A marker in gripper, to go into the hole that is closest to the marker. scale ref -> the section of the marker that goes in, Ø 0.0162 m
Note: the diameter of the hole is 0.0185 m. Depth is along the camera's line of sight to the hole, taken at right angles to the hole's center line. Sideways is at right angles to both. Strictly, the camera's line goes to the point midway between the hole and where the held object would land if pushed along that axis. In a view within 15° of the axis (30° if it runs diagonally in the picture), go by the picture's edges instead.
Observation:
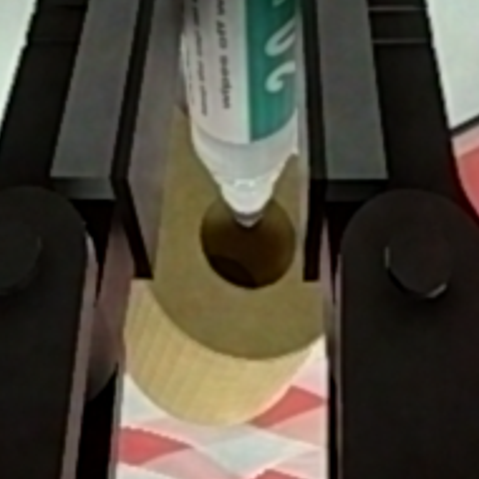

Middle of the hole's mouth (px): (248, 236)
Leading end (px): (248, 221)
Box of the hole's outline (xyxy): [199, 189, 296, 289]
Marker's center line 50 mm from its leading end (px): (240, 31)
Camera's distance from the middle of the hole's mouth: 17.0 cm
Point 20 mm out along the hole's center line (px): (274, 183)
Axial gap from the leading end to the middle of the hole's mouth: 11.2 mm
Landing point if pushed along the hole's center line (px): (235, 250)

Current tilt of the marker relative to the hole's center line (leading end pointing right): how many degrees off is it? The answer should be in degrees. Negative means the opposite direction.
14

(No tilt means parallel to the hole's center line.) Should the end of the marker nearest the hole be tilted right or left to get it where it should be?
left

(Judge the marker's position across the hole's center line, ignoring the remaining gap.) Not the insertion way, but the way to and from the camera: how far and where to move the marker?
3.4 mm farther from the camera

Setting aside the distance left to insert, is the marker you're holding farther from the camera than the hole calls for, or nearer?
Nearer
